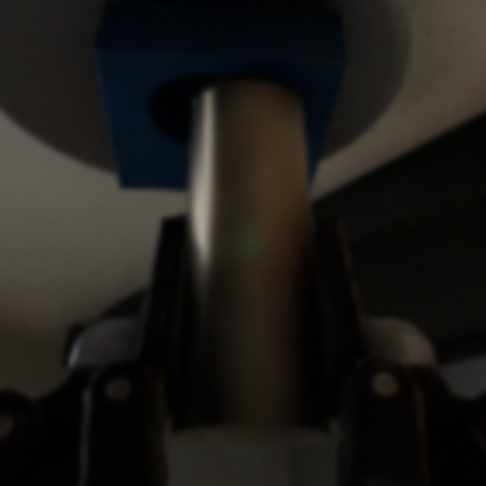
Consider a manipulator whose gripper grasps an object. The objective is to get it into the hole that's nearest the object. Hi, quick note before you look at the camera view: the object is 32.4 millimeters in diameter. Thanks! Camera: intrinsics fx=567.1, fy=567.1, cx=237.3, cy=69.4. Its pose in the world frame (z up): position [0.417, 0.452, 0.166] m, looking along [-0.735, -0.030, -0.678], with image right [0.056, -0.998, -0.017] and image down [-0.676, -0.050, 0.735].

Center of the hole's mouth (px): (206, 113)
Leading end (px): (247, 109)
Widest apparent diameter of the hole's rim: 116 px
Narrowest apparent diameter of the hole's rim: 72 px
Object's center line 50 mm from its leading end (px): (249, 280)
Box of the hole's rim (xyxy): [148, 74, 264, 146]
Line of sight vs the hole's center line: 52°
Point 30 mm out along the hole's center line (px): (200, 202)
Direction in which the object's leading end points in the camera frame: [0.00, -0.76, 0.65]
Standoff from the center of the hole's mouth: 1.5 mm
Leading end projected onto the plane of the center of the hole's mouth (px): (247, 105)
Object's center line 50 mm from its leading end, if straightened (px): (246, 278)
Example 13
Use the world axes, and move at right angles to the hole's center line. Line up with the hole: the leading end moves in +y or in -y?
+y
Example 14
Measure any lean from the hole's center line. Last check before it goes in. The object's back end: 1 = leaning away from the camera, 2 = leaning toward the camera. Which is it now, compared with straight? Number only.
1
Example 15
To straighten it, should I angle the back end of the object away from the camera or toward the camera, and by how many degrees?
Toward the camera, 2 degrees
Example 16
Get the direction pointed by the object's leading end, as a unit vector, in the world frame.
[0.03, 0.02, -1.00]
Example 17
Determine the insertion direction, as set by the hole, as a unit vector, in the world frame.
[0.00, 0.00, -1.00]
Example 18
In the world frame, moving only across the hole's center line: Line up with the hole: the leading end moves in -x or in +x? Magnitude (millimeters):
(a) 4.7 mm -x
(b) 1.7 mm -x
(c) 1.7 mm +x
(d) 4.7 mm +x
a
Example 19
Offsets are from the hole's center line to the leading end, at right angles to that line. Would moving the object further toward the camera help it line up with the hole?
No
